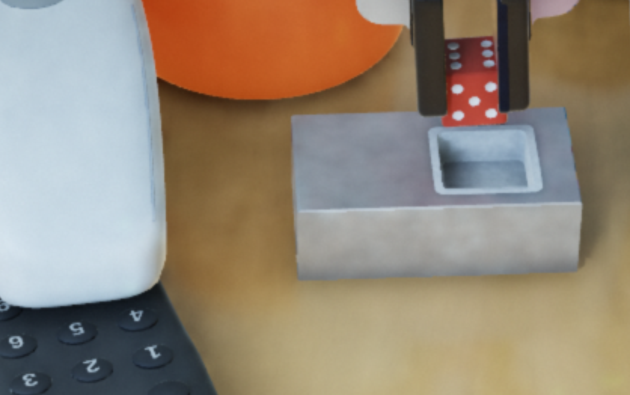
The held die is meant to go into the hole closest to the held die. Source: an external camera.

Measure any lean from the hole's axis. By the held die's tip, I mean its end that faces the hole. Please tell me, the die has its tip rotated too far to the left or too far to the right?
Too far to the right.
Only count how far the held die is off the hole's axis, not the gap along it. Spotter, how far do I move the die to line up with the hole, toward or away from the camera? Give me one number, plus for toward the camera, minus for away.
+6.4 mm
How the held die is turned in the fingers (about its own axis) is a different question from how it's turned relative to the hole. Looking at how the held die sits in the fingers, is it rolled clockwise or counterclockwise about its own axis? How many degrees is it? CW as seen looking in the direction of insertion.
counterclockwise, 2°
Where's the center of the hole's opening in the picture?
[484, 159]
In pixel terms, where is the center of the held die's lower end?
[472, 107]
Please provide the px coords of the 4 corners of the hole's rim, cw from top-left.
[436, 132], [525, 129], [534, 186], [443, 189]
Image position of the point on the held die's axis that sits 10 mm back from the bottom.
[471, 73]
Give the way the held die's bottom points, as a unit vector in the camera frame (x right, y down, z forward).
[0.05, 0.76, 0.65]
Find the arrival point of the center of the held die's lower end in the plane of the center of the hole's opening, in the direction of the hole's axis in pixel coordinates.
[470, 141]
